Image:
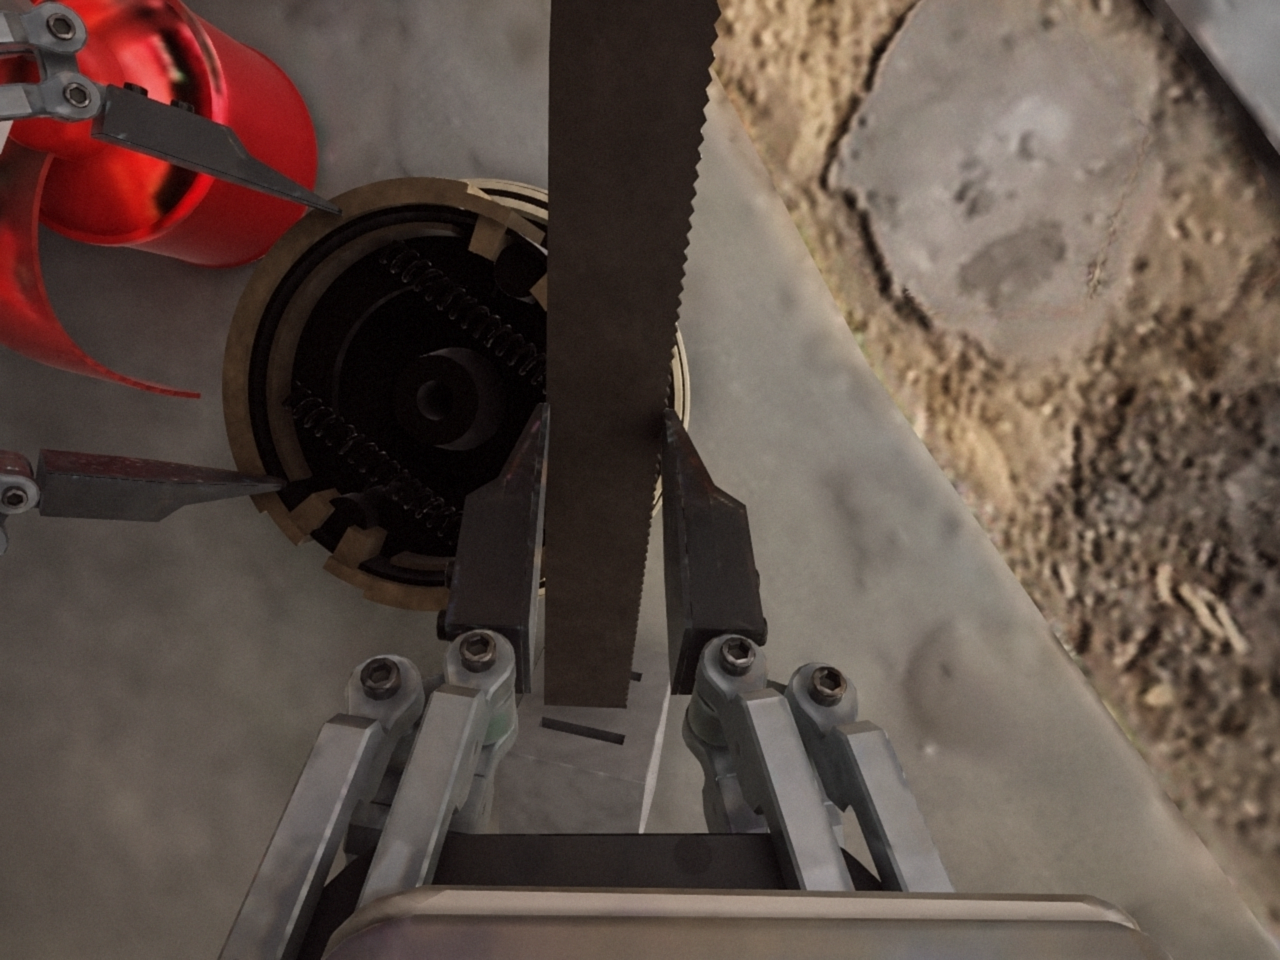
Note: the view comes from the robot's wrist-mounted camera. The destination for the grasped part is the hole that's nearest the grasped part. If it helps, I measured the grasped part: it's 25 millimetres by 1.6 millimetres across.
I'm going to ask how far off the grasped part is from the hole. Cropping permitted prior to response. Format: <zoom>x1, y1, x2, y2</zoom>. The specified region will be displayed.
<zoom>370, 350, 820, 800</zoom>
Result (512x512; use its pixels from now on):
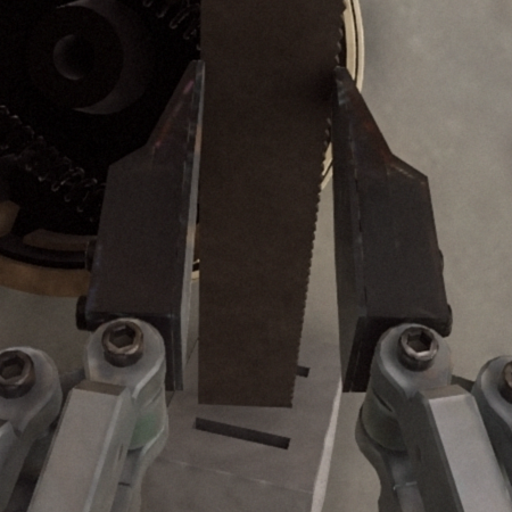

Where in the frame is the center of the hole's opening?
(241, 433)

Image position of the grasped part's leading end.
(245, 403)

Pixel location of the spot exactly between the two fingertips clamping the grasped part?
(268, 71)

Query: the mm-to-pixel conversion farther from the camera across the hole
2.9

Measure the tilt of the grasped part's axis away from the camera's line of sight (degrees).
31°

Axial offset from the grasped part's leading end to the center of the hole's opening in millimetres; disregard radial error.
16 mm

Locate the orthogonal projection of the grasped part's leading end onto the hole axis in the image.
(243, 394)

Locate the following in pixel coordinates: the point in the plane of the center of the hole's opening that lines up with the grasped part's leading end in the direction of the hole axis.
(242, 442)

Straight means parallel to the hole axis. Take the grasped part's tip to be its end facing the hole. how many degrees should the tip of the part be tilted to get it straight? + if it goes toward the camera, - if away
+10°

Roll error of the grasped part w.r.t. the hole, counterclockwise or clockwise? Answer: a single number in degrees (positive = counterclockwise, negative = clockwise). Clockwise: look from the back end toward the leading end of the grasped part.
13

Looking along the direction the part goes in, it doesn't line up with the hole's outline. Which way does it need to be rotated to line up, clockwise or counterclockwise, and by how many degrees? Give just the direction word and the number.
clockwise 13

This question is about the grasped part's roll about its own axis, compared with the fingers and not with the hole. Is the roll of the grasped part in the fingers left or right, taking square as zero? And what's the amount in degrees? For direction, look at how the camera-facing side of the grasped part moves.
Left, 1°

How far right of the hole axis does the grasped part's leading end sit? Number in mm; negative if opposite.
1

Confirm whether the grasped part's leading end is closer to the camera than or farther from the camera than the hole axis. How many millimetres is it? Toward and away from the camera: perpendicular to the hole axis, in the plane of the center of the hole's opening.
Closer, 3 mm

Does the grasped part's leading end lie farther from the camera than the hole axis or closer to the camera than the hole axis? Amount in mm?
Closer, 3 mm
